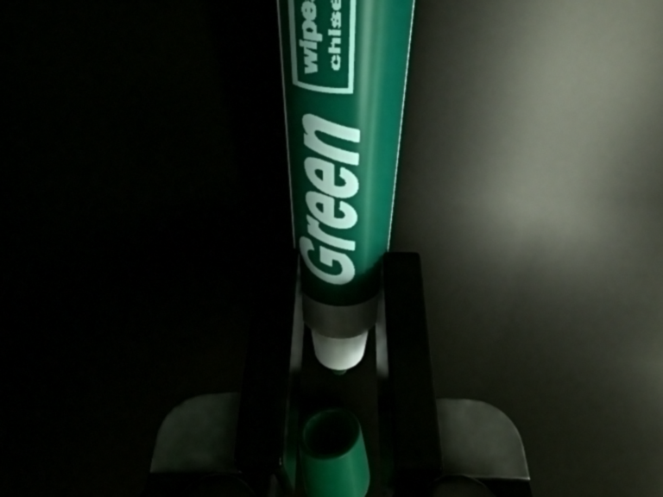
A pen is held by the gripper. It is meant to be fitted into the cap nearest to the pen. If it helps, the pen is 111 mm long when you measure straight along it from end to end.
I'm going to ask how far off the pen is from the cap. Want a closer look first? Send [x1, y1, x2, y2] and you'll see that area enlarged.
[230, 180, 510, 460]
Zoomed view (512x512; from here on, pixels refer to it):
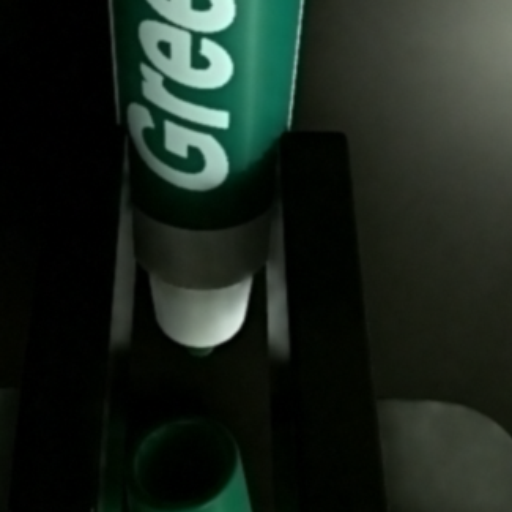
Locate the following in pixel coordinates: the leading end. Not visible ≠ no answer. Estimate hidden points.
(199, 347)
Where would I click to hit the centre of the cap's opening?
(181, 460)
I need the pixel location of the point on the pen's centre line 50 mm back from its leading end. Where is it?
(204, 17)
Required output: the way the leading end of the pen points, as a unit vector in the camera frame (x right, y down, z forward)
[0.00, 0.77, 0.64]
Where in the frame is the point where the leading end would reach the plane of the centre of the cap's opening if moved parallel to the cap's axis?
(221, 446)
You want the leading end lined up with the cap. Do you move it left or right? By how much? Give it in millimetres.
left, 5.9 mm
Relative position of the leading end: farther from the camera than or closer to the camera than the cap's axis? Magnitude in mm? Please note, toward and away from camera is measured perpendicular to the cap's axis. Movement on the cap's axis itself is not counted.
farther, 0.5 mm
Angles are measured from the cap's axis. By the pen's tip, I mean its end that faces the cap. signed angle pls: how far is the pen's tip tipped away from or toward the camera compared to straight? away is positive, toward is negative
+8°
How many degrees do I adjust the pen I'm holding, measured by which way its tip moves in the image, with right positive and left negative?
8°
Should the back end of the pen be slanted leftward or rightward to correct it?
It should be slanted leftward.
